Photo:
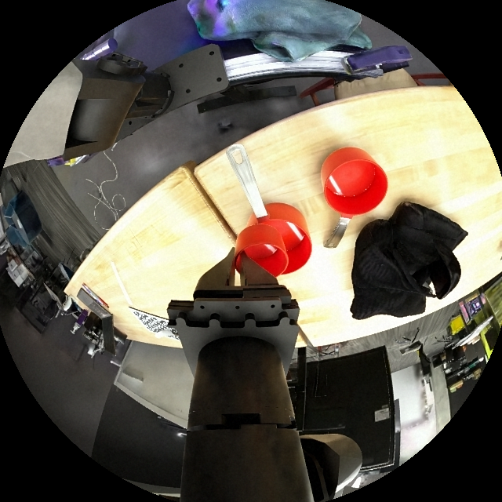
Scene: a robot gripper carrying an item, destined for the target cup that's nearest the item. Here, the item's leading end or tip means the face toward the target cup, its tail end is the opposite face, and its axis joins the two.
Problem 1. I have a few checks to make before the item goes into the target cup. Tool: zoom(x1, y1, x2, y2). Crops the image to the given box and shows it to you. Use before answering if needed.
zoom(170, 150, 330, 310)
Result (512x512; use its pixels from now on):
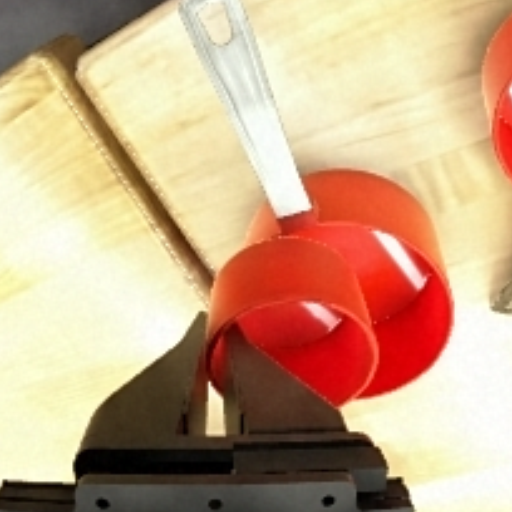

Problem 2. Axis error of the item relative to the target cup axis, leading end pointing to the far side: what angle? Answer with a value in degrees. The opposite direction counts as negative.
0

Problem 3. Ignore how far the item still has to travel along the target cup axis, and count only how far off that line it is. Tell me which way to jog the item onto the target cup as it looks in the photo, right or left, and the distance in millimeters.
Right, 20.7 millimeters

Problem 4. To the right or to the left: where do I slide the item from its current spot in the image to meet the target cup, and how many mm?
To the right, 20.7 mm

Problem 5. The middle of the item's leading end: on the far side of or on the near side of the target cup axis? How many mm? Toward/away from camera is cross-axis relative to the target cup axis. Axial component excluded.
17.6 mm to the near side

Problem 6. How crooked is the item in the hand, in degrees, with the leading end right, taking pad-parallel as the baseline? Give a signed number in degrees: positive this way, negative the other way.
1
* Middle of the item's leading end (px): [284, 294]
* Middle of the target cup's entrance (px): [339, 322]
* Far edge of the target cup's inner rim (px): [328, 397]
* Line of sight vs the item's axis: 38°
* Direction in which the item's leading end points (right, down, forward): [-0.03, -0.65, 0.76]
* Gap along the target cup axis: 9.1 mm
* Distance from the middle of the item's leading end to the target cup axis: 27.2 mm
